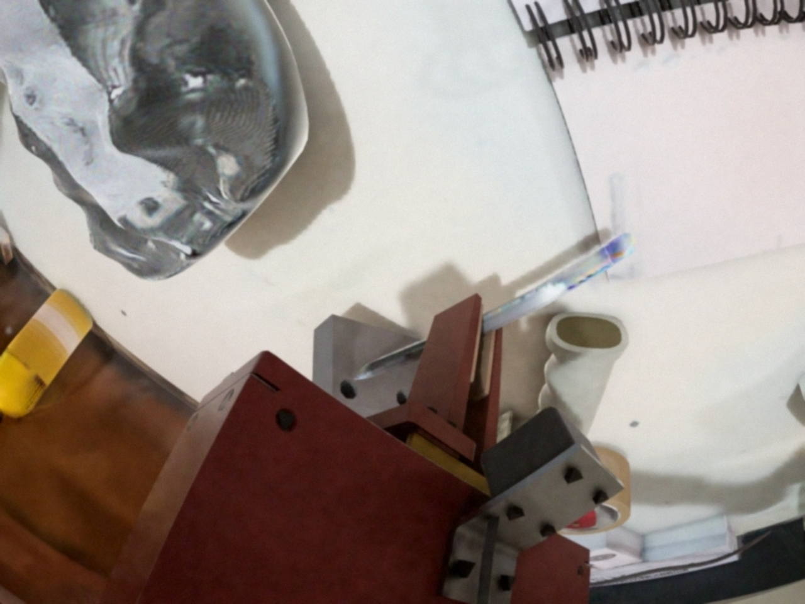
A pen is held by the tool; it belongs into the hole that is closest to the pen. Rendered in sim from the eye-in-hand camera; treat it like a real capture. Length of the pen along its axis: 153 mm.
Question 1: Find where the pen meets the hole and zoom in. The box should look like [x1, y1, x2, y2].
[300, 330, 400, 430]
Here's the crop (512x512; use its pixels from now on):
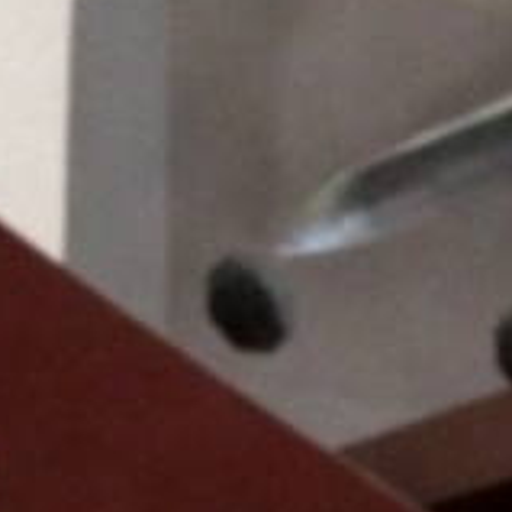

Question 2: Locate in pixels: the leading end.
(272, 247)

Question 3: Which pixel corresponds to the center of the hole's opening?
(251, 303)

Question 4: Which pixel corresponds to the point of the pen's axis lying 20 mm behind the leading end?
(395, 190)

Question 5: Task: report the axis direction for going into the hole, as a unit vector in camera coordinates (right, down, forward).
[-0.62, 0.44, 0.65]

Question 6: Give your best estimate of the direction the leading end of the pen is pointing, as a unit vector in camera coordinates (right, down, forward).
[-0.68, 0.40, 0.61]

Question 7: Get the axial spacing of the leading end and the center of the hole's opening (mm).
3.6

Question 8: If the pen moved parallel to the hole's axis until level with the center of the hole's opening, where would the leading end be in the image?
(254, 257)

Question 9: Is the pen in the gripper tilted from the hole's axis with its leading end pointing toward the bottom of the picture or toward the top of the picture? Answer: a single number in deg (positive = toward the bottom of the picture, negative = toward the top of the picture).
-4

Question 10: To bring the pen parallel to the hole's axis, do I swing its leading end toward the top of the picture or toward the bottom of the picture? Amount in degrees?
4 deg down

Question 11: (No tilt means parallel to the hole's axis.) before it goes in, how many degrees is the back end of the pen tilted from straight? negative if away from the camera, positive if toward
-3°

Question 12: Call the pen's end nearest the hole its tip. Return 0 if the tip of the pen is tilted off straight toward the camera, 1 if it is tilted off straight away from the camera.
0

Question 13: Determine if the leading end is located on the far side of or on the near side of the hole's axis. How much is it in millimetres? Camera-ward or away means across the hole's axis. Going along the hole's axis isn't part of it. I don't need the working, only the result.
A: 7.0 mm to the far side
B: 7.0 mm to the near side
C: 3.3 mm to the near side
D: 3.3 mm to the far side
D

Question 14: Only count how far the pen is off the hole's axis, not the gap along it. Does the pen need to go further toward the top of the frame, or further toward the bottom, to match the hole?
Further toward the bottom

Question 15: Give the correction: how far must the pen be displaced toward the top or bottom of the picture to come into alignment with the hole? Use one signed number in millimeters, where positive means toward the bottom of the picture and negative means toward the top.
+4.0 mm
